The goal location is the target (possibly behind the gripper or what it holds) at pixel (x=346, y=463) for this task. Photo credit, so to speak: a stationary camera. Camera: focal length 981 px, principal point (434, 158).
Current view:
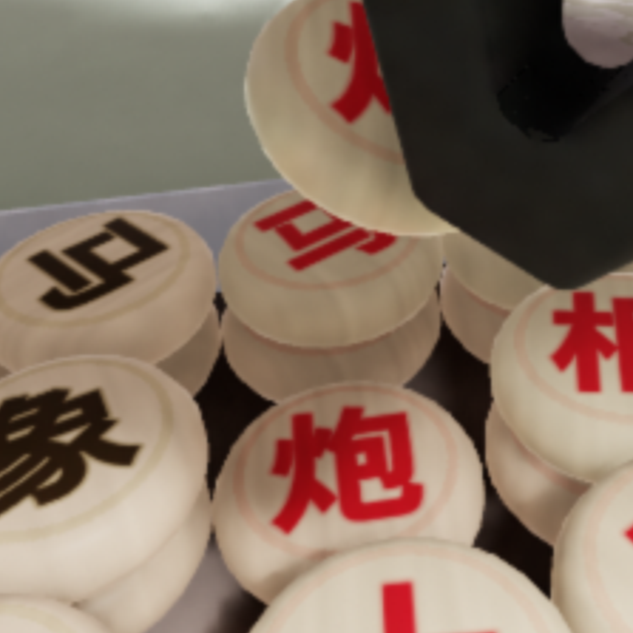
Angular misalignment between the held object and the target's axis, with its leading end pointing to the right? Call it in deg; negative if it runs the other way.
-19

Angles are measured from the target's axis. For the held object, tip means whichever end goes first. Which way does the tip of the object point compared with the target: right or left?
Left

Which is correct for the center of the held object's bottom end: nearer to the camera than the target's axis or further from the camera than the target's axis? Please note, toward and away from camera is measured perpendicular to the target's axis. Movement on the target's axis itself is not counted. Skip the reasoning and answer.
further

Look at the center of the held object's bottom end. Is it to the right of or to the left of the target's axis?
right

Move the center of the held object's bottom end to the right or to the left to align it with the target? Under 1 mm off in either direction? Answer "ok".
left

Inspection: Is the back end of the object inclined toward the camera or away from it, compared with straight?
The back end is inclined 20° toward the camera.

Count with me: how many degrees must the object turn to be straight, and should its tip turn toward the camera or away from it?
20 degrees, toward the camera.

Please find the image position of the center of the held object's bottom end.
(384, 132)

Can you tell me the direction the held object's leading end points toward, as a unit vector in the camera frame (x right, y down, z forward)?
[-0.33, 0.64, 0.70]

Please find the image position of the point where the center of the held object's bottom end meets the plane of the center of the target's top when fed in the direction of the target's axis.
(403, 383)

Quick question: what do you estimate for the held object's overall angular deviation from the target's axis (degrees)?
27
